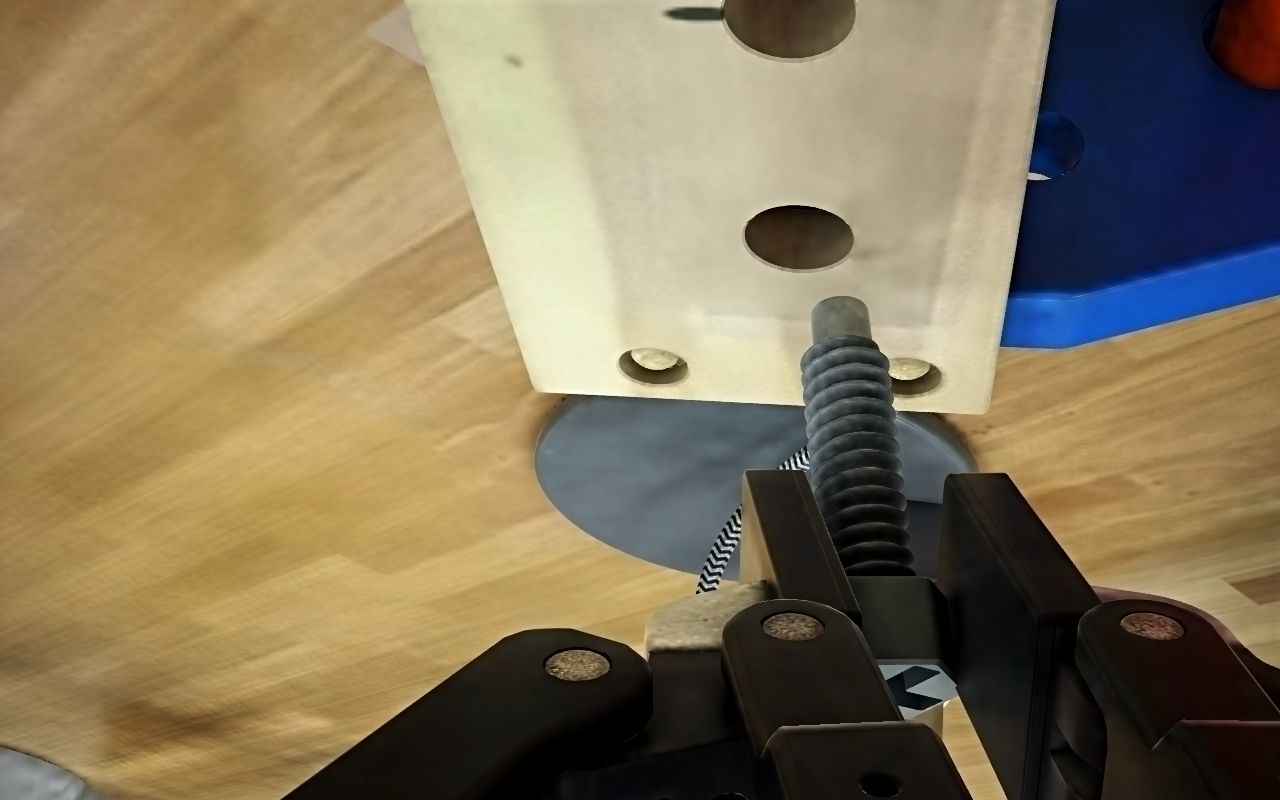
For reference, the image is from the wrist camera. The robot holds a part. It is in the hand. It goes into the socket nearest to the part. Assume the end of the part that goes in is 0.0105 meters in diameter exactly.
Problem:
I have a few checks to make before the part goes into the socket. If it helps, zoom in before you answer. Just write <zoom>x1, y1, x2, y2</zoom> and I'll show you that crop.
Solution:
<zoom>570, 70, 1090, 590</zoom>
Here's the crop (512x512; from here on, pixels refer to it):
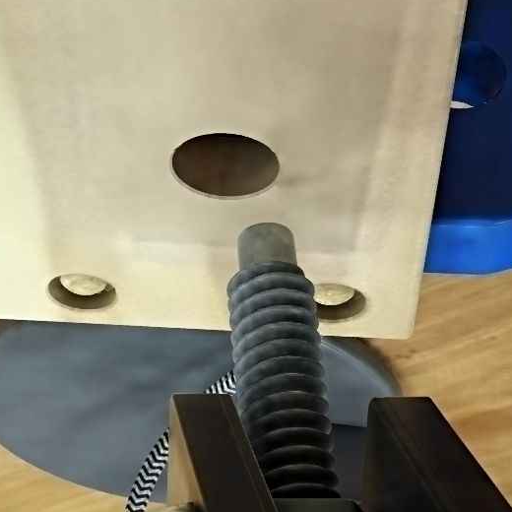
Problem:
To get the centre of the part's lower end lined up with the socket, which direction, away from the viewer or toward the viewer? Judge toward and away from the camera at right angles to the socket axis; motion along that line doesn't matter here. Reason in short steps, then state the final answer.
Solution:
Leading end at (264, 237), socket at (225, 167)
Gap along the axis ≈ 8.2 mm
Pushed straight in, it lands at (268, 185)
Its miss has a component of 15.3 px away from the viewer
Scale that way ≈ 4.48 px/mm
Offset = 15.3 / 4.48 = 3.4 mm
Final answer: Toward
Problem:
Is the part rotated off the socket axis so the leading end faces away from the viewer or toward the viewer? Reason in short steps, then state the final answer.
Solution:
If it were straight, the part would be seen about 56° from end-on
It's seen about 55° from end-on
Its tail end leans 56 - 55 = 1° toward the viewer, so its leading end points away from the viewer
Final answer: Away
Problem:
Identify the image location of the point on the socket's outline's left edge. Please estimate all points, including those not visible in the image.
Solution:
(171, 163)
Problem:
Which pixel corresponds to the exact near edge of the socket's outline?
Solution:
(227, 134)
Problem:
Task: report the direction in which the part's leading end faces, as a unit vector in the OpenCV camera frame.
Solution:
[-0.02, -0.85, 0.53]
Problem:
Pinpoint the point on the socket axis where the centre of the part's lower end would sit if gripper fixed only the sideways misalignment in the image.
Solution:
(220, 218)
